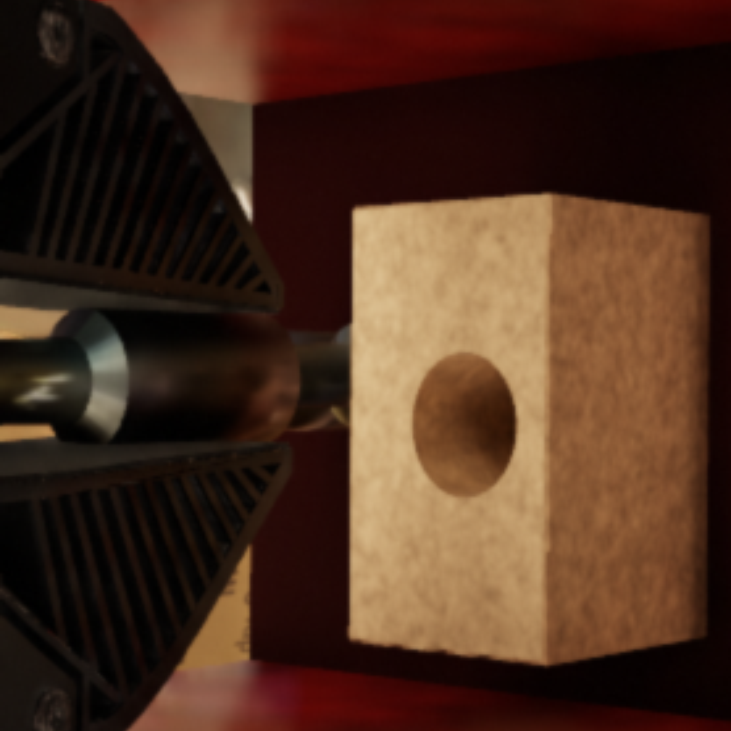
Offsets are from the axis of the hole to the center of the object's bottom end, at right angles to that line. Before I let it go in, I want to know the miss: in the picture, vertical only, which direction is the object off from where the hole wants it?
Up

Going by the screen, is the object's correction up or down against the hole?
The correction is down on the screen.

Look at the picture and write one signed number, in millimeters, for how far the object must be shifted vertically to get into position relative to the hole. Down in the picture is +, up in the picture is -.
+6 mm

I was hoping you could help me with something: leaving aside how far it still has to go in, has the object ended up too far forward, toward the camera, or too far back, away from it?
back

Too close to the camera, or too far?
Too far.
